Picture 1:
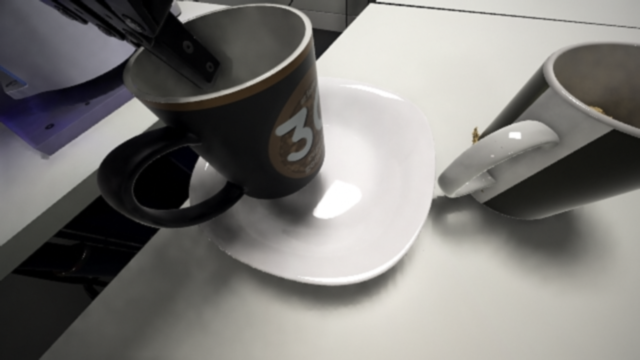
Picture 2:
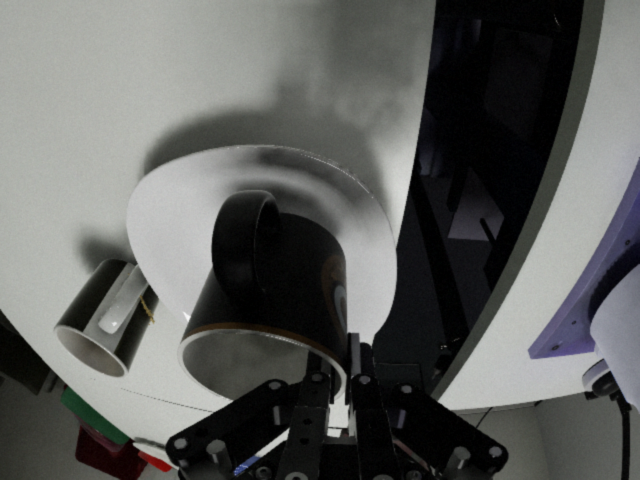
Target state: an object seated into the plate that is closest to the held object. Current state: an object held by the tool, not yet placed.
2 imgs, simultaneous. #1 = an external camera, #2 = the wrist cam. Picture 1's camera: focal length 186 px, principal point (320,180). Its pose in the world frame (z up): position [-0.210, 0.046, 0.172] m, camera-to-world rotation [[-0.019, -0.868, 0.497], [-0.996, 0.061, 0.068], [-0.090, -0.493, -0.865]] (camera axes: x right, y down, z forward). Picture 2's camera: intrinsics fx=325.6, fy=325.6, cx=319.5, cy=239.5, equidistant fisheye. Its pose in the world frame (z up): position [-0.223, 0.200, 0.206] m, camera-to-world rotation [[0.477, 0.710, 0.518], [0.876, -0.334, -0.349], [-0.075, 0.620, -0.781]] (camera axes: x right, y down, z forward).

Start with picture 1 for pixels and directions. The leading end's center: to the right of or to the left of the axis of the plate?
left

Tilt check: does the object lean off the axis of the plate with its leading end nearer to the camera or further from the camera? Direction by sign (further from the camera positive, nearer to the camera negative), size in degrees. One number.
-1
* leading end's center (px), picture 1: (276,155)
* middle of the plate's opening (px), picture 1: (316,147)
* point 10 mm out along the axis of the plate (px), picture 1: (314,139)
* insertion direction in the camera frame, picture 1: [0.09, 0.49, 0.87]
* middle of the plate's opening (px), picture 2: (252,281)
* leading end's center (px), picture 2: (283,263)
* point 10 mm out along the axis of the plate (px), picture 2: (250,291)
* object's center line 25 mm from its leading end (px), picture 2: (277,289)
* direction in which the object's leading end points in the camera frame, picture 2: [0.06, -0.62, 0.78]
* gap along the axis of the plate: 4 mm
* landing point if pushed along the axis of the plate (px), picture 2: (284,259)
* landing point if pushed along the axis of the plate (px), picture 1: (277,158)

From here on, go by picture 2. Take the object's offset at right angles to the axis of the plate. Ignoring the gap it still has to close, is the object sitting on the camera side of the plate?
Yes

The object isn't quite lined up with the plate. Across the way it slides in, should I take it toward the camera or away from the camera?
away
